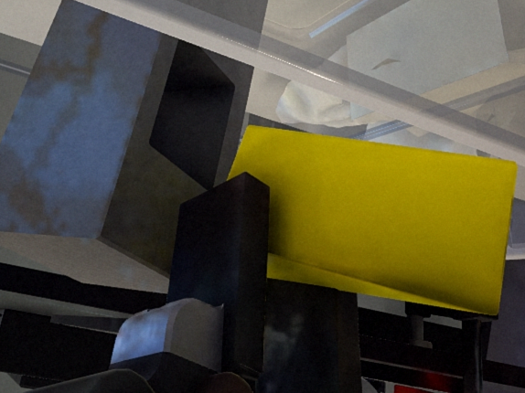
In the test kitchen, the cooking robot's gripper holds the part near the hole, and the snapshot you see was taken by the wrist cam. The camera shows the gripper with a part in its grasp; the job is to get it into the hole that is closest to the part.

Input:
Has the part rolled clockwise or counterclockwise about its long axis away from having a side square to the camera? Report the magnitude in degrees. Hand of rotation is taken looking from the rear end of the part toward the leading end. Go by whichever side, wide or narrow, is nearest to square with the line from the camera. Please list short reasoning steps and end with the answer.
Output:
Across its leading end, its midline runs from [227, 257] to [266, 148]
Square to the camera, that would run from [236, 260] to [258, 142]
So it's rolled about 19° clockwise
Answer: Clockwise, 19°

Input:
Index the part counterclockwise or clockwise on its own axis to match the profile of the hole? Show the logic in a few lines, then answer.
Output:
Across its leading end, its midline runs from [227, 257] to [266, 148]
Matched to the hole, that would run from [228, 258] to [264, 147]
So it's rolled about 3° clockwise
Answer: Counterclockwise

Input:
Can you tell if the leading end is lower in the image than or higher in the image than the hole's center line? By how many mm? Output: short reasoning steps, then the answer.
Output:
Leading end at [247, 200], hole at [197, 111]
Gap along the axis ≈ 13.3 mm
Pushed straight in, it lands at [201, 199]
Its miss has a component of 87.7 px down in the image
Scale that way ≈ 3.96 px/mm
Offset = 87.7 / 3.96 = 22.1 mm
Answer: Lower, 22.1 mm

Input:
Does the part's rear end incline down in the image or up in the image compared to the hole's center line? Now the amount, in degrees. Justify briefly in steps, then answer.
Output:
Leading end at [247, 200]
50 mm back along its center line: [467, 248]
If it were straight, that would be at [467, 206]
The difference has a component of 42.0 px down in the image
At about 5.27 px/mm, that's 42.0 / 5.27 = 8.0 mm
Its rear end leans asin(8.0 / 50) = 9° that way, so its leading end points up in the image
Answer: Down, 9°
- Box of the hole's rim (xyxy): [148, 27, 235, 193]
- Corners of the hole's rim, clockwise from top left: [182, 27], [235, 85], [211, 193], [148, 143]
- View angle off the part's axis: 62°
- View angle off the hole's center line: 57°
